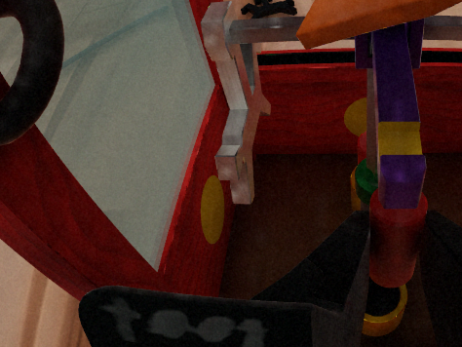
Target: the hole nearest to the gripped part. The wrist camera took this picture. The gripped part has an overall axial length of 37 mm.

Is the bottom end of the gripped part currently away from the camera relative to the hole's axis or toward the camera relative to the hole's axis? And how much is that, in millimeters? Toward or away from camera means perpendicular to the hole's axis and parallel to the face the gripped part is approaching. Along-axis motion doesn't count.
away, 2.5 mm
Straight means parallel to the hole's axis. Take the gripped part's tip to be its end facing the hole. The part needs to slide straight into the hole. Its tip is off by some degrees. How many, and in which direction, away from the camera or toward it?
6 degrees, toward the camera.
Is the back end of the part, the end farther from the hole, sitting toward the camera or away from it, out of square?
Away from it
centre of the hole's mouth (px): (377, 294)
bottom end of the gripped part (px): (390, 268)
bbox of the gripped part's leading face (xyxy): [367, 249, 413, 288]
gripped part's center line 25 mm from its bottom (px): (397, 219)
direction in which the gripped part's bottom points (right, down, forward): [0.05, 0.72, 0.69]
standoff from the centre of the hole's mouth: 16.8 mm
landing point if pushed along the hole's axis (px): (387, 288)
